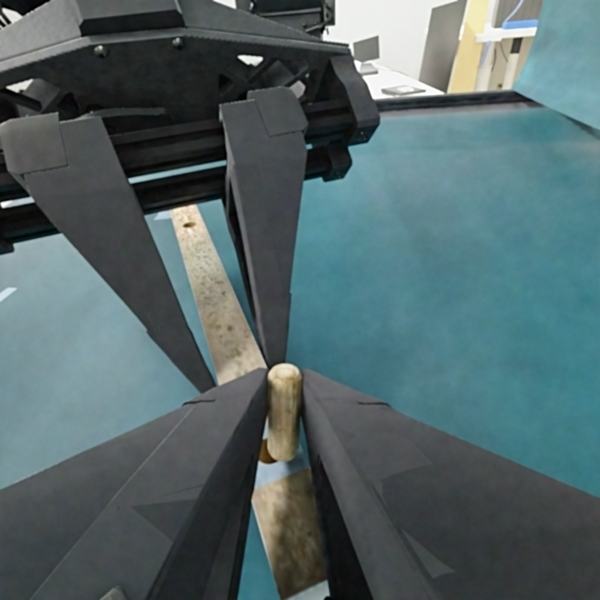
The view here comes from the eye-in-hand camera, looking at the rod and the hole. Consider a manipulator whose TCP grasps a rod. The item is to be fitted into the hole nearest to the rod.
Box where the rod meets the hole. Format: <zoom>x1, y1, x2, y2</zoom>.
<zoom>190, 360, 380, 550</zoom>
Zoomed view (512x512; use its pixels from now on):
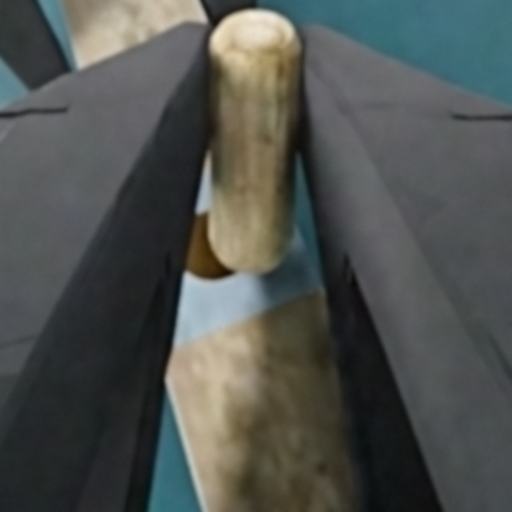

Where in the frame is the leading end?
(252, 248)

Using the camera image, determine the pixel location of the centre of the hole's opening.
(215, 243)

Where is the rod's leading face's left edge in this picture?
(210, 254)

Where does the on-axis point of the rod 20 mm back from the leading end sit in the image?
(255, 77)

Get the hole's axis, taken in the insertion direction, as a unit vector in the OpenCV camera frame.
[0.07, 0.80, 0.59]

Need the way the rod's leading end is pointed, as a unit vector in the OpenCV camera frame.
[-0.03, 0.92, 0.40]

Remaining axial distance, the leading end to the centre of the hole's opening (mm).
3 mm

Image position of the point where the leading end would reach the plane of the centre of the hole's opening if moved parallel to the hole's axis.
(254, 265)

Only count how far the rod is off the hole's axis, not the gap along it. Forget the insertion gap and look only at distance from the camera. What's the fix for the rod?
Move it away from the camera.

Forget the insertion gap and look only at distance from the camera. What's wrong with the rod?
Too close to the camera.

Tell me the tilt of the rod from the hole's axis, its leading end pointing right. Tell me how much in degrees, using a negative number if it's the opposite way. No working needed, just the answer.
-8

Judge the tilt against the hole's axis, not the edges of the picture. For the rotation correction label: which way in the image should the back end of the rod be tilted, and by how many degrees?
Left, 8°

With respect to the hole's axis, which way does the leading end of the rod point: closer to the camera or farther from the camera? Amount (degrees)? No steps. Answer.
Closer, 12 degrees

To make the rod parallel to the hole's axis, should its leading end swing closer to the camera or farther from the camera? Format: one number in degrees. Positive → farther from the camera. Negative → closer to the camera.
+12
